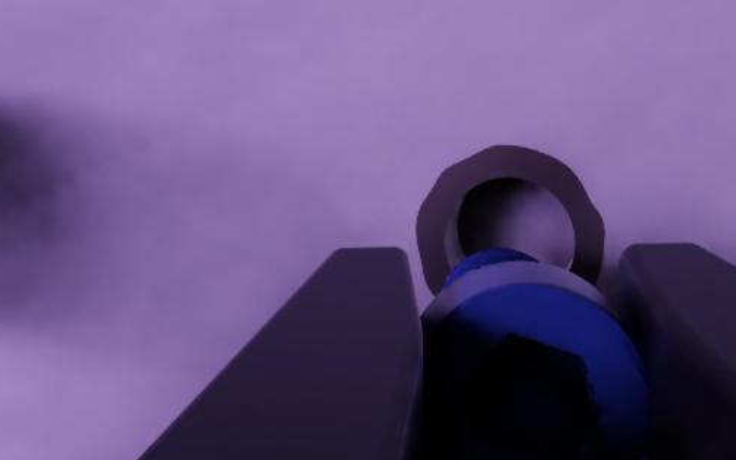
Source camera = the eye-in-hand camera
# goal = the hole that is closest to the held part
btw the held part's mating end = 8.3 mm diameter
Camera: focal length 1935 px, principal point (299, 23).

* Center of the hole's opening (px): (509, 242)
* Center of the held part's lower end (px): (499, 308)
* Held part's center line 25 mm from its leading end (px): (524, 383)
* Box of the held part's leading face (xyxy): [436, 246, 562, 371]
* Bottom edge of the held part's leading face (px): (499, 371)
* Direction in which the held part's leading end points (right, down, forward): [0.05, -0.01, 1.00]
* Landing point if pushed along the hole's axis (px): (503, 299)
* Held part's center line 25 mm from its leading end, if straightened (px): (465, 375)

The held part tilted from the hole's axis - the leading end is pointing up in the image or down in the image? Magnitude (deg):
Up, 0.8 degrees

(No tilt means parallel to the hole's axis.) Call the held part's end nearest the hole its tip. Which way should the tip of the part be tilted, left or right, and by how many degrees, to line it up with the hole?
Right, 7.1 degrees

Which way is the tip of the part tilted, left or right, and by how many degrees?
Left, 7.1 degrees

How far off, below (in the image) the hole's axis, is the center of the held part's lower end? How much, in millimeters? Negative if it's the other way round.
3.9

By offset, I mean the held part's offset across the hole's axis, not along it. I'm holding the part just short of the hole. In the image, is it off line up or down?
down

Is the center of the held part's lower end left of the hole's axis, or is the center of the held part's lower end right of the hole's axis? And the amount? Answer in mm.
Left, 0.4 mm

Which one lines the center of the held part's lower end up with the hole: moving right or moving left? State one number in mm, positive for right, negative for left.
0.4
